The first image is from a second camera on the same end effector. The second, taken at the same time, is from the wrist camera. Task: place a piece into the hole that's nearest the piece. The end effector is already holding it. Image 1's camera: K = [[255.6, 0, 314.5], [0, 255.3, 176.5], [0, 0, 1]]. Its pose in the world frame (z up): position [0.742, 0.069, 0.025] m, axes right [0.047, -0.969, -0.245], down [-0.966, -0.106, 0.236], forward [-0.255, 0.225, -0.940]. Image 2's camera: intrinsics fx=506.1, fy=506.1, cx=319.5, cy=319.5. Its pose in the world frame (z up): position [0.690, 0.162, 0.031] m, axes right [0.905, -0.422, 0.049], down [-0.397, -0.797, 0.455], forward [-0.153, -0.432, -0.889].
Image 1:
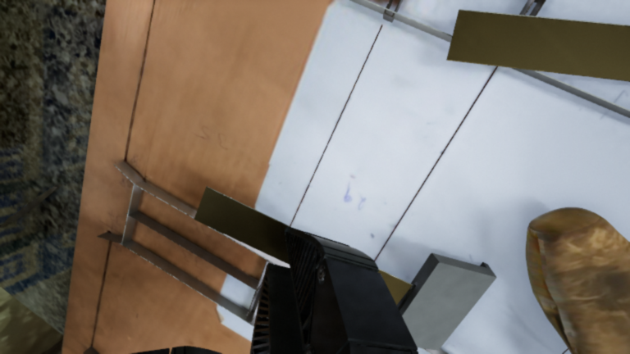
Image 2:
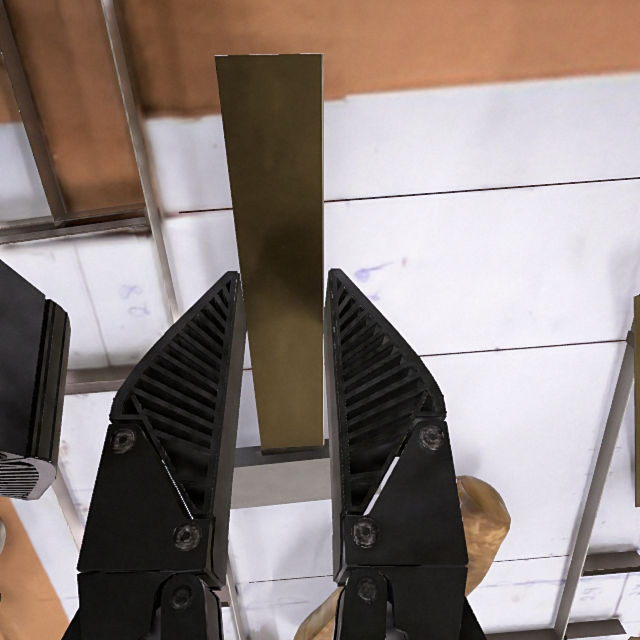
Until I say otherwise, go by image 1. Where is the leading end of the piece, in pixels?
(401, 298)
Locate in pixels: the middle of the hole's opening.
(405, 299)
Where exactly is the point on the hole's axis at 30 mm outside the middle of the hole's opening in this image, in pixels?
(362, 290)
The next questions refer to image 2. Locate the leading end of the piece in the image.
(292, 446)
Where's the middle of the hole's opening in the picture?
(293, 450)
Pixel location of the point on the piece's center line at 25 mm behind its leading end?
(290, 399)
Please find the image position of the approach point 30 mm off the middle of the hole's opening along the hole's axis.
(283, 412)
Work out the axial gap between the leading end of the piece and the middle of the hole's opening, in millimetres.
2.6
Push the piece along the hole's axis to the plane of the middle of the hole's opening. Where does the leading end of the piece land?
(293, 449)
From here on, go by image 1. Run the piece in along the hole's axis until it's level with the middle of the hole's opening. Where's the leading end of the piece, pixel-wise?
(405, 298)
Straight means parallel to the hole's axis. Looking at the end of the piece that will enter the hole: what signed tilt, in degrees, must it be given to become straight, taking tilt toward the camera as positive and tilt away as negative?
-8°
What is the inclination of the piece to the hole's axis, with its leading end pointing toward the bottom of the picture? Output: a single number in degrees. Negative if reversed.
12
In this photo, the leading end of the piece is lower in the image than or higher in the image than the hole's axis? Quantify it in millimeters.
0.4 mm higher
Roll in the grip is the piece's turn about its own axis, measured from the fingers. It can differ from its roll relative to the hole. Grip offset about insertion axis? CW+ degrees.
-2°
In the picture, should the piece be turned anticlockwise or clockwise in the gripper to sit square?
clockwise
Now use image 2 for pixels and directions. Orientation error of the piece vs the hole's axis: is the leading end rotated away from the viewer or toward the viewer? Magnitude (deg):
13° toward
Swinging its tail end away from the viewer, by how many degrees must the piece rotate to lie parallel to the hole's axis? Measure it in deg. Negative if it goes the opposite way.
-13
